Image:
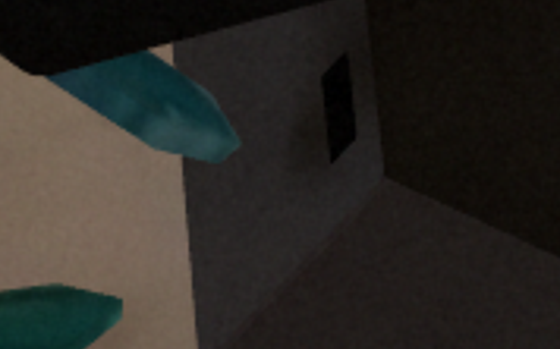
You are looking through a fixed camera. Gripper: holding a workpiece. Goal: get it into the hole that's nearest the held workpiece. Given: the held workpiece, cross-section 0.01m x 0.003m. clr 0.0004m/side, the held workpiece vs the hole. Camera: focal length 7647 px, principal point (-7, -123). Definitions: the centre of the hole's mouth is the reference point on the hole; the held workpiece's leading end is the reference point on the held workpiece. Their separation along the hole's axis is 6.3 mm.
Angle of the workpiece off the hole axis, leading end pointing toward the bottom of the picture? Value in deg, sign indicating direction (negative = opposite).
7.4
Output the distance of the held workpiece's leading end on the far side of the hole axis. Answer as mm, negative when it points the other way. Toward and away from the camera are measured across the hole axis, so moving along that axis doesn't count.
3.1
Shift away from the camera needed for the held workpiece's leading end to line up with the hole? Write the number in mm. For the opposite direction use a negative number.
-3.1
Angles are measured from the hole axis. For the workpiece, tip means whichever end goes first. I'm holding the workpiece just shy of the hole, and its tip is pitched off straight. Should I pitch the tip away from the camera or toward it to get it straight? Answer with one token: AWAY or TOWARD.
TOWARD
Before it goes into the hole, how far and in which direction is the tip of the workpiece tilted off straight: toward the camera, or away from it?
4.9° away from the camera
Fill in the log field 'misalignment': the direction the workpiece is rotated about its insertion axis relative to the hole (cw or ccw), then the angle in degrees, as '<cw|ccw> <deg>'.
ccw 4.8
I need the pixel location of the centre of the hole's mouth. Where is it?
(338, 106)
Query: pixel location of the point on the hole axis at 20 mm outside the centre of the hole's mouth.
(147, 17)
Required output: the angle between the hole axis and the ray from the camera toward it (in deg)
63.2 degrees
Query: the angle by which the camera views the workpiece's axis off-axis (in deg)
59.1 degrees
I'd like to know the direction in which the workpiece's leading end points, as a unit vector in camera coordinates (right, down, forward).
[0.73, 0.49, 0.47]
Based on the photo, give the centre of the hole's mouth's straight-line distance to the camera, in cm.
65.6 cm
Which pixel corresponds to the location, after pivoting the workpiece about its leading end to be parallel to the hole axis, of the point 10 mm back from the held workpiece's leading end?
(133, 103)
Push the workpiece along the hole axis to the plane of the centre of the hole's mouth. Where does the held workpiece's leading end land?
(289, 175)
